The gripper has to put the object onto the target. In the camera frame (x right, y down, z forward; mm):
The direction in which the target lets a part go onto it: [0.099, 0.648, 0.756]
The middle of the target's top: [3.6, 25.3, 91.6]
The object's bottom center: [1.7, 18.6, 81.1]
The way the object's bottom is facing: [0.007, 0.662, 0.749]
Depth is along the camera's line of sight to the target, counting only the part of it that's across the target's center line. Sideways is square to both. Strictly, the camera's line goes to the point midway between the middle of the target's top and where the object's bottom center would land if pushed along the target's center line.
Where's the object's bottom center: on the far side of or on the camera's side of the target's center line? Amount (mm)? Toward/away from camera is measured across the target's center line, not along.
1.6 mm to the camera's side
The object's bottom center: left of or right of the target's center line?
Left
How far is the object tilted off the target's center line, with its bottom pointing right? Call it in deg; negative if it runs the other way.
-5
